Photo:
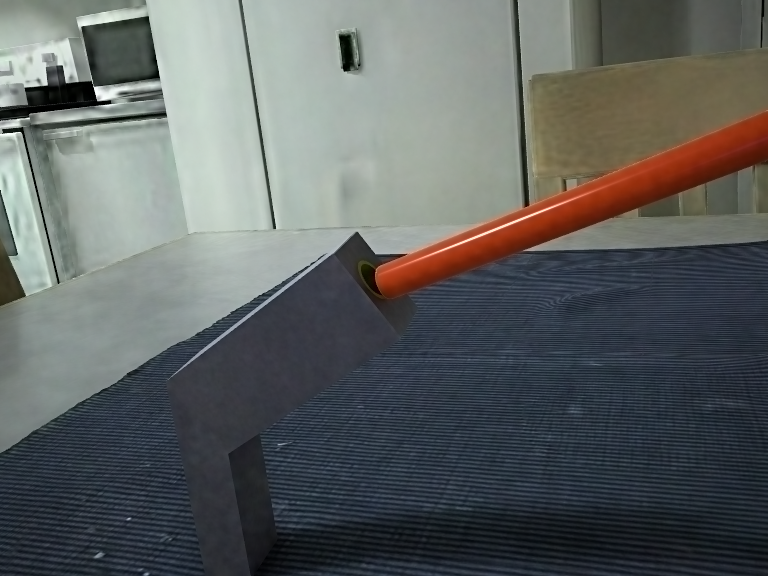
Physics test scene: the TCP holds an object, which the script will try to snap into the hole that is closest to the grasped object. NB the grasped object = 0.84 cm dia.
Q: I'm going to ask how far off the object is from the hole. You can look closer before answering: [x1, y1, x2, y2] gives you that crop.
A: [300, 190, 480, 370]
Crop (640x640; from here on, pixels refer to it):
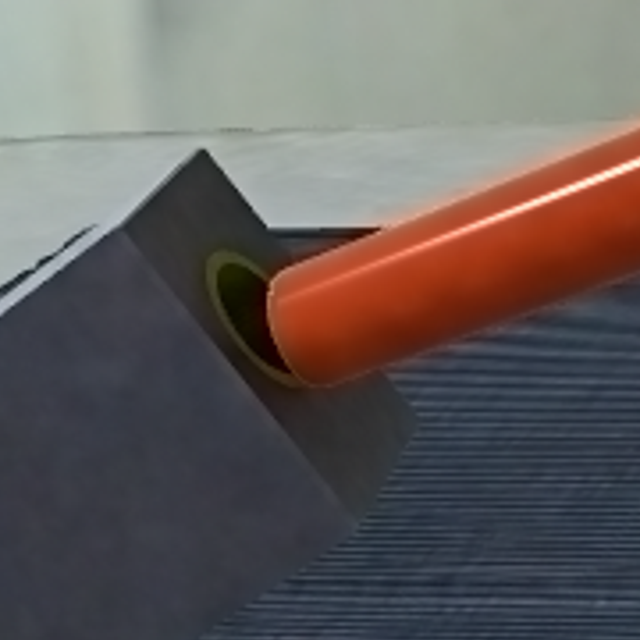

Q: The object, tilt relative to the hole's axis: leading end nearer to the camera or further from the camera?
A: Further

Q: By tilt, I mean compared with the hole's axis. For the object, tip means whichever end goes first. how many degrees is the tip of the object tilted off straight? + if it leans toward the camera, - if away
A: -6°

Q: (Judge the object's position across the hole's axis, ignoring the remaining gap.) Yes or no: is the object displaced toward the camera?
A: Yes

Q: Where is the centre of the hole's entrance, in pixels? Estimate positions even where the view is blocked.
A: (261, 318)

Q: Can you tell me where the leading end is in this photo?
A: (302, 329)

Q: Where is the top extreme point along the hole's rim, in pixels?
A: (223, 264)

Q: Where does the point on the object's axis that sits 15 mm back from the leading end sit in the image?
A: (493, 256)

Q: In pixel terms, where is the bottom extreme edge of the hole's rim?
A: (299, 371)

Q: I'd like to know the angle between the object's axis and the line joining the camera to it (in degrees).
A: 60 degrees

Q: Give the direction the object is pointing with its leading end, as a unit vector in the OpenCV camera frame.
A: [-0.81, 0.31, 0.50]

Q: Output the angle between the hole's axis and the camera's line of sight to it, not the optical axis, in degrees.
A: 65 degrees

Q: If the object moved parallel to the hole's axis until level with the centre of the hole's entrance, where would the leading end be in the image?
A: (262, 358)

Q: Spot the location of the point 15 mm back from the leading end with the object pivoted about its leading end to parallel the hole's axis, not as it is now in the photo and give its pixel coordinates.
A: (475, 206)

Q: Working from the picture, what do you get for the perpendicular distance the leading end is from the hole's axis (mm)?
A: 4.3 mm
